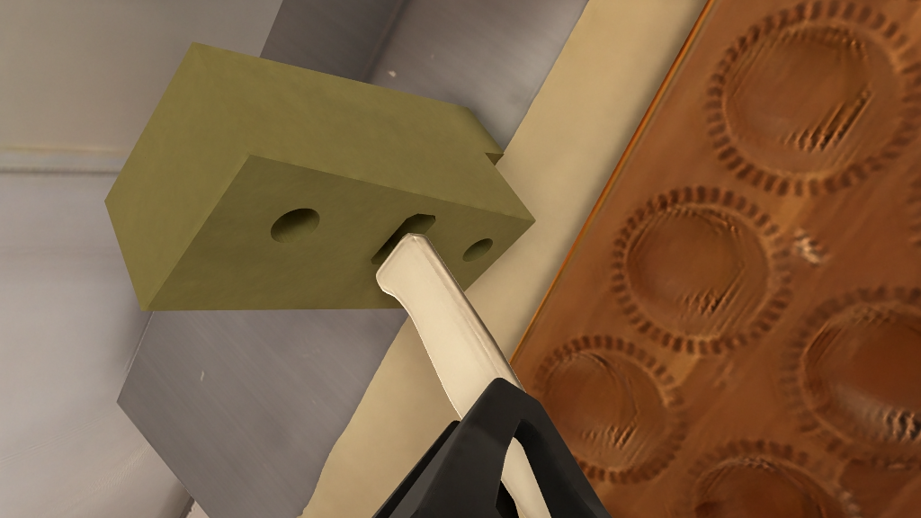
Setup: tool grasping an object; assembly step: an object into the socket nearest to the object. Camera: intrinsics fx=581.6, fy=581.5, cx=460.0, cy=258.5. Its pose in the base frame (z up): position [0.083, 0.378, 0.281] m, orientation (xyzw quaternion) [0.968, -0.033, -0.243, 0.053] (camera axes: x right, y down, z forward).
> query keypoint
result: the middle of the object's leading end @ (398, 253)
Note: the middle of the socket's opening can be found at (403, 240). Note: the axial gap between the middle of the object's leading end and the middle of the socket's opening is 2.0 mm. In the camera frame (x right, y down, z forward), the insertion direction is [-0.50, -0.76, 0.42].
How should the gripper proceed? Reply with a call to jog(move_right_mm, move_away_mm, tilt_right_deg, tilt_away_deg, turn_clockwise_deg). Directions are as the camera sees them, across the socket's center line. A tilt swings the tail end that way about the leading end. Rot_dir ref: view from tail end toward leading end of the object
jog(3.4, -1.8, 0, 6, 3)
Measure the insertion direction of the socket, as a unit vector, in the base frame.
[-0.61, 0.76, -0.23]
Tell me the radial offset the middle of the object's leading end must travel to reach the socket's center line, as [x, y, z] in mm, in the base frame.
[3.0, 2.4, -0.3]
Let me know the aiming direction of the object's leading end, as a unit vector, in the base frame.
[-0.63, 0.70, -0.32]
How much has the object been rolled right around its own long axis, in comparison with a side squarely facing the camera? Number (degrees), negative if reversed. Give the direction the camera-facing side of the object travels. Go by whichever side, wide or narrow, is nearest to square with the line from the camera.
-35
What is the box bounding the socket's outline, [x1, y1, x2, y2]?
[370, 214, 435, 264]
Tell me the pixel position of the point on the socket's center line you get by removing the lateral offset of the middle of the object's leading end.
(406, 245)
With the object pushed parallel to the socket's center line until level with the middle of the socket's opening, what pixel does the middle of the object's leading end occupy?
(395, 248)
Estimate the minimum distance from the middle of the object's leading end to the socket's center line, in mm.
4 mm
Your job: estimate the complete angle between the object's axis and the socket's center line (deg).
6°
